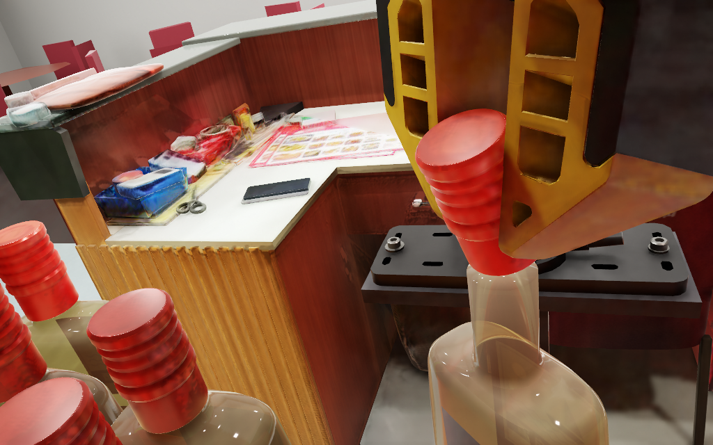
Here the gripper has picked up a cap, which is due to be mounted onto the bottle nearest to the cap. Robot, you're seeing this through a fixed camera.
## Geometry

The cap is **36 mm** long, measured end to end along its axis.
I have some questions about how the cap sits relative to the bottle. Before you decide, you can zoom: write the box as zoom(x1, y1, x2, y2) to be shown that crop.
zoom(390, 60, 690, 360)
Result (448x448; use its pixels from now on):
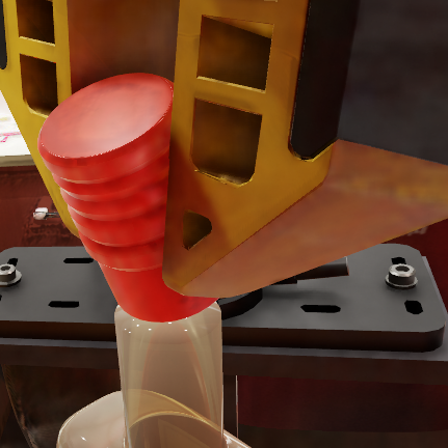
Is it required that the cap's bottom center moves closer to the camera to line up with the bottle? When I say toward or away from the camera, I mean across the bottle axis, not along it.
Yes
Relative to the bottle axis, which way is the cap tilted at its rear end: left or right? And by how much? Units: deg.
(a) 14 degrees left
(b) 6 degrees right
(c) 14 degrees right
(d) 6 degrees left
a
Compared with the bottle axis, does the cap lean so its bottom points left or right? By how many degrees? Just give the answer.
14 degrees right
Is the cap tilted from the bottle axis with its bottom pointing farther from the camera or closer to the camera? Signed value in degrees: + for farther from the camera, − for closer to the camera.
12
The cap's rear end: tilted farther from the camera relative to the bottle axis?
No
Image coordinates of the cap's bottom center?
(172, 279)
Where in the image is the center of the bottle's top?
(166, 313)
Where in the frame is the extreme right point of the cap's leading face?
(233, 266)
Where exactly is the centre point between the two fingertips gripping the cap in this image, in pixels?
(146, 266)
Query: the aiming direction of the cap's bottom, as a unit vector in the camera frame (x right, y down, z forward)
[0.44, 0.71, 0.55]
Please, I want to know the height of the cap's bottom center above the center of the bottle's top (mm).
6.3
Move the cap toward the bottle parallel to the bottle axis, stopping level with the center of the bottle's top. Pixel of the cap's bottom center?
(174, 309)
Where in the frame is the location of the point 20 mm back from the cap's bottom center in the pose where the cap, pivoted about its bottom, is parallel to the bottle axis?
(166, 176)
